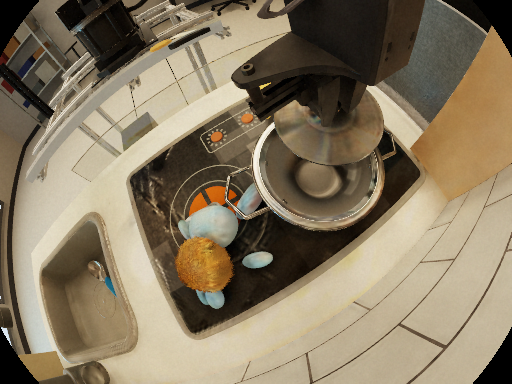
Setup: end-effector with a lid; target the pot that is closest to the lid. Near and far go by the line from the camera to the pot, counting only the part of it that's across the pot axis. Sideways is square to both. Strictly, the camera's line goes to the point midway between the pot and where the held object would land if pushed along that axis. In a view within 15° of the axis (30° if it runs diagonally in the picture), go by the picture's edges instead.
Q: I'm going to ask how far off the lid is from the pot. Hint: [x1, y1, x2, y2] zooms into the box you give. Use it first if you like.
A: [180, 40, 430, 290]
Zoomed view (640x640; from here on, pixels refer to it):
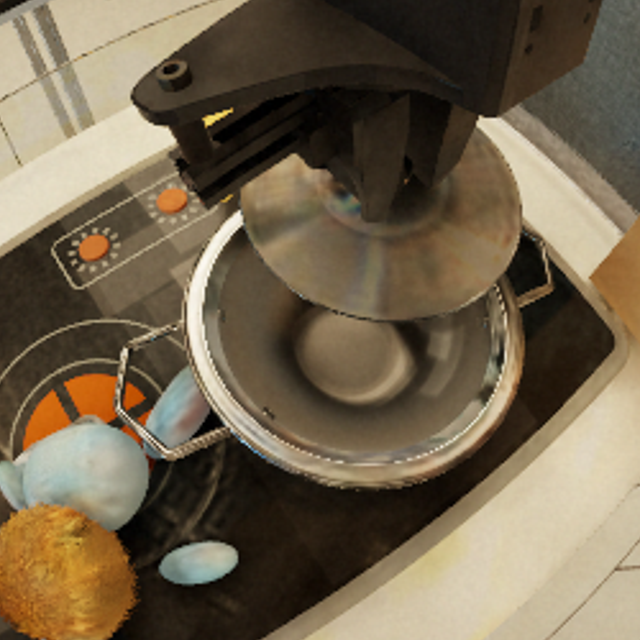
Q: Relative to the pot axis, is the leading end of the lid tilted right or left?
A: right
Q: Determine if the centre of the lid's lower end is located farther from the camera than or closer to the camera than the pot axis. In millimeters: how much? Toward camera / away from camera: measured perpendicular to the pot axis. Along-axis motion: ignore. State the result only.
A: farther, 29.5 mm
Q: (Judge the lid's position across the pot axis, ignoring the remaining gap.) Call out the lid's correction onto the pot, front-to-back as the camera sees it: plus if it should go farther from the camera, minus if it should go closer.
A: -29.5 mm
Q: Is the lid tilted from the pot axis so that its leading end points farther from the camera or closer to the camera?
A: farther
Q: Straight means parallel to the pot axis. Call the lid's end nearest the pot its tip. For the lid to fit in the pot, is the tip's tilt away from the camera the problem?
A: Yes
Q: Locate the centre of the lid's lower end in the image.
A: (382, 188)
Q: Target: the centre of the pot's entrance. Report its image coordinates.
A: (361, 306)
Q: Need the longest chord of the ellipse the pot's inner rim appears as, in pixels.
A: 301 px
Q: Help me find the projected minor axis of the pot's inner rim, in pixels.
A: 263 px
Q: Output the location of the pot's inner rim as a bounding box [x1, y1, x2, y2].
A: [208, 191, 503, 460]
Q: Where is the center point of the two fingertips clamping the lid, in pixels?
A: (383, 178)
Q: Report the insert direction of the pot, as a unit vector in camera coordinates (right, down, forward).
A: [0.15, 0.34, 0.93]
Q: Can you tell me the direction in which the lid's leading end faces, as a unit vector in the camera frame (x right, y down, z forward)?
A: [0.28, 0.24, 0.93]
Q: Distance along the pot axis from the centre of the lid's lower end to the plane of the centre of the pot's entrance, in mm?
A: 18.3 mm
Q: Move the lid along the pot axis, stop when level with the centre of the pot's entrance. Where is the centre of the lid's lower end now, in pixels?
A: (373, 227)
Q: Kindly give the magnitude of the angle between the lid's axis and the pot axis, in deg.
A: 10°
